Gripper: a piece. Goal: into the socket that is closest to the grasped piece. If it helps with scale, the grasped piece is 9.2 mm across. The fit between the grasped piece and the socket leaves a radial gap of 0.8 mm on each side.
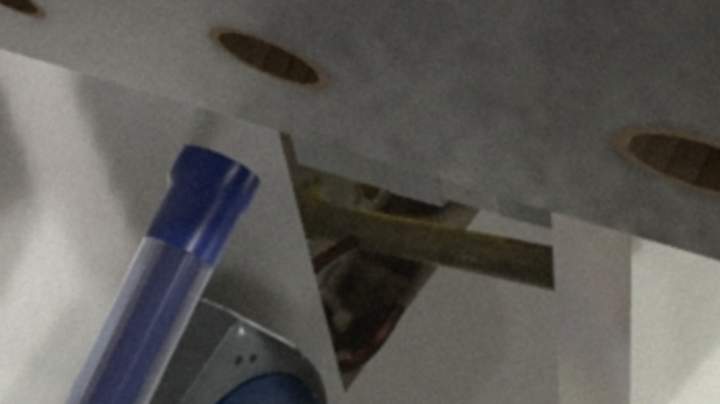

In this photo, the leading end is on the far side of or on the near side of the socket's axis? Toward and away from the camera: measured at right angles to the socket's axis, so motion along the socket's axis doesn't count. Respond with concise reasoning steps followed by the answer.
Leading end at x=221, y=165, socket at x=268, y=58
Gap along the axis ≈ 10.4 mm
Pushed straight in, it lands at x=266, y=71
Its miss has a component of 12.2 px to the far side
Scale that way ≈ 2.58 px/mm
Offset = 12.2 / 2.58 = 4.7 mm
Answer: Far side
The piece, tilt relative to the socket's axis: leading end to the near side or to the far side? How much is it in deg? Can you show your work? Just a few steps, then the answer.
If it were straight, the piece would be seen about 81° from end-on
It's seen about 77° from end-on
Its rear end leans 81 - 77 = 4° to the near side, so its leading end points to the far side
Answer: Far side, 4°
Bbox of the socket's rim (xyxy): [218, 32, 319, 84]
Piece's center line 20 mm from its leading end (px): x=135, y=341
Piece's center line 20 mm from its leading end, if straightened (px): x=136, y=342
